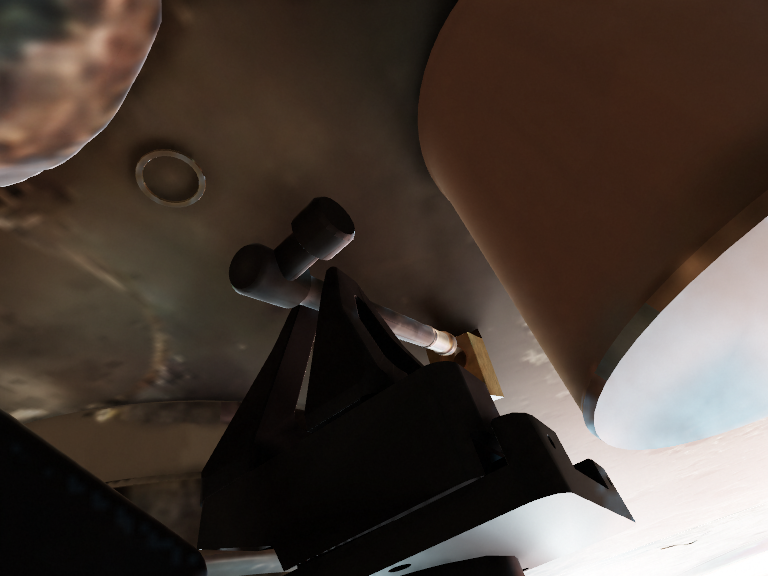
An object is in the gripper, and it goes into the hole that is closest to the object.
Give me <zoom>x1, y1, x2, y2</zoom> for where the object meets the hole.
<zoom>390, 300, 490, 400</zoom>
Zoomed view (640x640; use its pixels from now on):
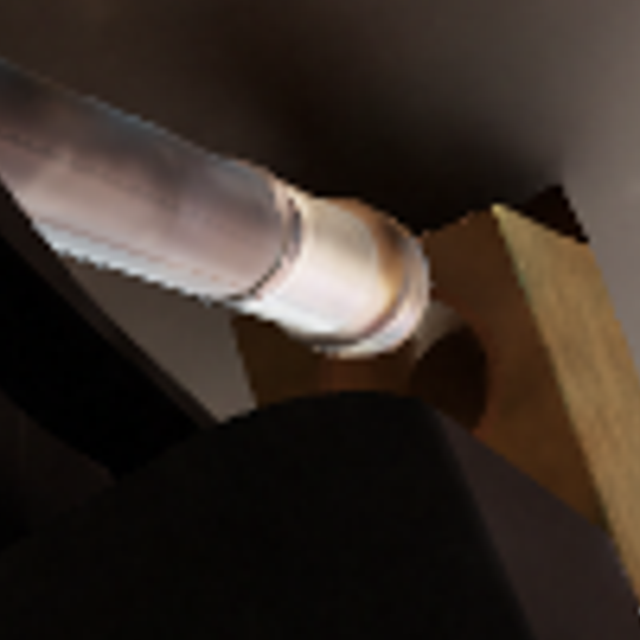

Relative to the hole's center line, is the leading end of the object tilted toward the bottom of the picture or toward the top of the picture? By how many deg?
1° down

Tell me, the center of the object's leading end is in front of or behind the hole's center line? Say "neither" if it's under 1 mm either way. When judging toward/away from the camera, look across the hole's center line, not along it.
behind

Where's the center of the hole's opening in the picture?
[409, 381]

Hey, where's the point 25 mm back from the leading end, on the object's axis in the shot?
[254, 243]

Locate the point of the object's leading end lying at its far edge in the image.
[304, 267]

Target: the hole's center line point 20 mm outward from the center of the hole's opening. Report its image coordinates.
[324, 356]

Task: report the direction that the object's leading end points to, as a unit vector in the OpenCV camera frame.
[0.50, 0.26, 0.83]

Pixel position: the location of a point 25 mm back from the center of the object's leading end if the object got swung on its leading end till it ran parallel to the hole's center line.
[253, 246]

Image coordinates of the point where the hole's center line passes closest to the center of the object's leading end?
[369, 369]

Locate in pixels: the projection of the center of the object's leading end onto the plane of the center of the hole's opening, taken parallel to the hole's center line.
[407, 301]

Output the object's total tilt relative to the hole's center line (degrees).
1
